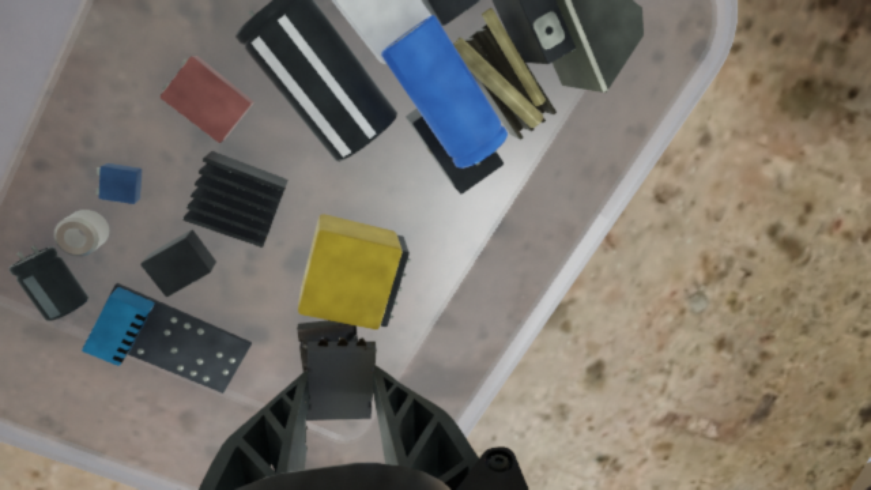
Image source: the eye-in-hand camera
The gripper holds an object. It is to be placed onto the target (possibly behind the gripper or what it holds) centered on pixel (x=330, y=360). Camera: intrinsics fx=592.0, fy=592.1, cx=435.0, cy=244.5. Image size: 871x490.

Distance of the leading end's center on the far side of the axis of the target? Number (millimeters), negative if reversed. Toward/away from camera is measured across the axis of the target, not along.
-6.9
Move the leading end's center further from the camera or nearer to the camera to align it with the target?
further
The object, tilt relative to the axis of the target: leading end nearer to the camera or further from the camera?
nearer
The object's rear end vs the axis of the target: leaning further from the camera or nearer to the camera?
further
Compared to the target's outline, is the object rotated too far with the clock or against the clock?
with
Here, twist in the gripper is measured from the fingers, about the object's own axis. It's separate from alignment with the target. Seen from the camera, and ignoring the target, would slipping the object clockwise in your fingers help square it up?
No
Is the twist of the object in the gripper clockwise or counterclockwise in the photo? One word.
clockwise
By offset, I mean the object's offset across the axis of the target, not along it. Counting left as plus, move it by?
3.0 mm
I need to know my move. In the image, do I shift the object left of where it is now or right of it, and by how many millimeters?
Left of it, 3.0 mm
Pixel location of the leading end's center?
(340, 376)
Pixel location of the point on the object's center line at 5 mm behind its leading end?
(340, 386)
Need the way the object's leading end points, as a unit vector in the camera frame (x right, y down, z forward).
[-0.16, -0.43, 0.89]
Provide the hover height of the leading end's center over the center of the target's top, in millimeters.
22.6 mm
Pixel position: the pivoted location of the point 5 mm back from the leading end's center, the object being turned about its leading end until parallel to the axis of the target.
(340, 385)
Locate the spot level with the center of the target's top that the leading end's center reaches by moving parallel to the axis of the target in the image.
(339, 341)
